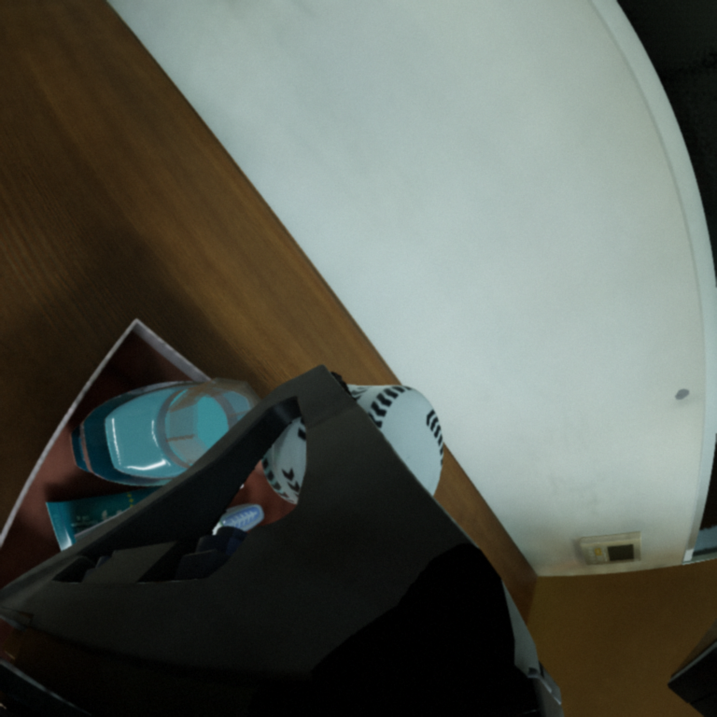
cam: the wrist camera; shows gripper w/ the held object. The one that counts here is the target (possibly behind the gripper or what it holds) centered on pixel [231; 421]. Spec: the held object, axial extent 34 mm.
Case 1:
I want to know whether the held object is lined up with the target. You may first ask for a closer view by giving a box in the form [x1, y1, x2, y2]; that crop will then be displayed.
[160, 290, 470, 600]
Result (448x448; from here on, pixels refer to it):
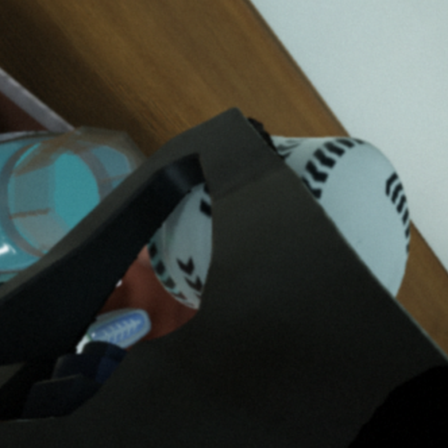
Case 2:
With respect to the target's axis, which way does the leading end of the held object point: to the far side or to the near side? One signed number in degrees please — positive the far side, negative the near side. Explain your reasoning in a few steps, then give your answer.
If it were straight, the held object would be seen about 40° from end-on
It's seen about 39° from end-on
Its back end leans 40 - 39 = 1° to the near side, so its leading end points to the far side
Answer: 1
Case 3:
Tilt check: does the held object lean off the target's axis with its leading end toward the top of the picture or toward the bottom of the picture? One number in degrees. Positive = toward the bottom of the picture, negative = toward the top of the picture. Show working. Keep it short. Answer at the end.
Leading end at (215, 226)
30 mm back along its center line: (339, 239)
If it were straight, that would be at (341, 213)
The difference has a component of 25.7 px toward the bottom of the picture
At about 6.52 px/mm, that's 25.7 / 6.52 = 3.9 mm
Its back end leans asin(3.9 / 30) = 7° that way, so its leading end points toward the top of the picture
Answer: -7
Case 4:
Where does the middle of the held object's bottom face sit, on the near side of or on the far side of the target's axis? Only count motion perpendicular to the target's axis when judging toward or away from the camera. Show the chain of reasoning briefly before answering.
Leading end at (215, 226), target at (104, 189)
Gap along the axis ≈ 16.5 mm
Pushed straight on, it lands at (166, 229)
Its miss has a component of 56.0 px to the far side
Scale that way ≈ 4.09 px/mm
Offset = 56.0 / 4.09 = 13.7 mm
Answer: Far side
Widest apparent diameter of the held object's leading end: 168 px
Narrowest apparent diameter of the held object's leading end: 133 px
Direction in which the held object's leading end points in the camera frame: [-0.72, 0.10, 0.69]
